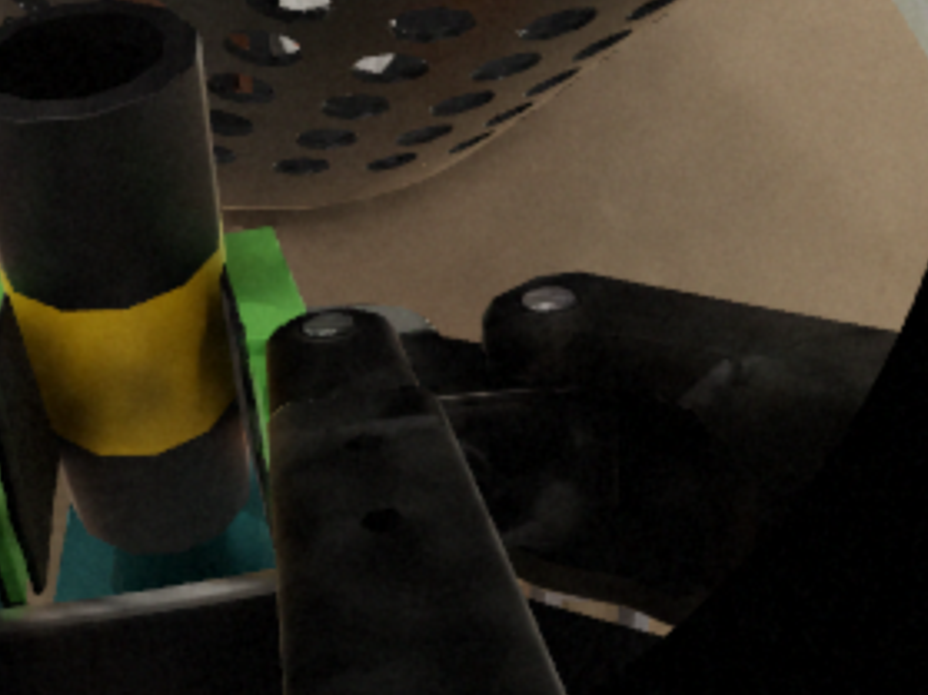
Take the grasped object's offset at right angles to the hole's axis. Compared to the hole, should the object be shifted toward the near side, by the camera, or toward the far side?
Toward the near side, 3.0 mm.
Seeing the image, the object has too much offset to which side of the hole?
The left
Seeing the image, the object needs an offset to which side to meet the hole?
The right
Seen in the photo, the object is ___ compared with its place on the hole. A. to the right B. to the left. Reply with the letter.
B
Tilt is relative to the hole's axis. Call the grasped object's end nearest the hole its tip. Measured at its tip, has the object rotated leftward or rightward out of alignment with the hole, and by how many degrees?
Rightward, 2°
